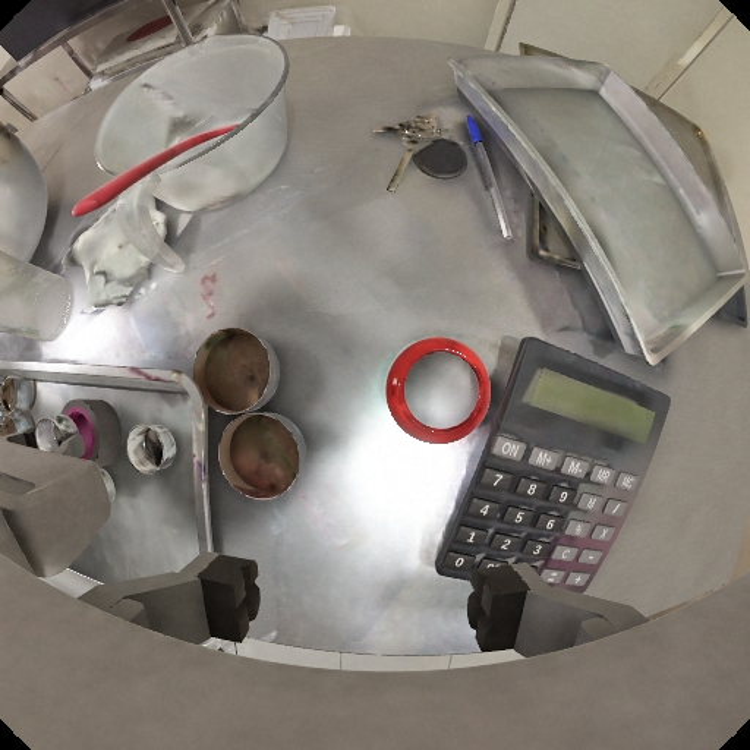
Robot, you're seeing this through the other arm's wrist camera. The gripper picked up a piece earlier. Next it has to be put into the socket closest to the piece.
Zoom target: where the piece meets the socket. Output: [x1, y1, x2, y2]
[0, 330, 150, 480]
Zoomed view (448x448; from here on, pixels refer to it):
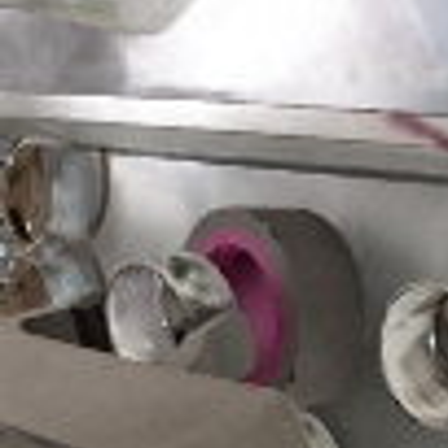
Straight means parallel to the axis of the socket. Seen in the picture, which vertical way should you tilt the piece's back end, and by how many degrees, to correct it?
Up, 11°
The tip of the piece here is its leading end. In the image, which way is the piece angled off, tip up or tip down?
Tip up
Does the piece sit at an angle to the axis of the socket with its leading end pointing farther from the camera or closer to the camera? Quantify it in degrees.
Farther, 2 deg
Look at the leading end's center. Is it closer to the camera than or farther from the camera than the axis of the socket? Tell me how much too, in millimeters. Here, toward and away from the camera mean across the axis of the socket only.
Can't tell exactly from this view: somewhere between 4.0 mm closer and 6.0 mm farther. I'd look again from closer, or from another side.
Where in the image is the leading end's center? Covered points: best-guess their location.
(200, 314)
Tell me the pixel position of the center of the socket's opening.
(232, 312)
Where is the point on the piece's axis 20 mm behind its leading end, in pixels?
(157, 332)
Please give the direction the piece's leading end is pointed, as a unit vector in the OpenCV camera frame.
[-0.07, -0.12, 0.99]
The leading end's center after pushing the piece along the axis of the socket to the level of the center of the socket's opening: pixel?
(231, 311)
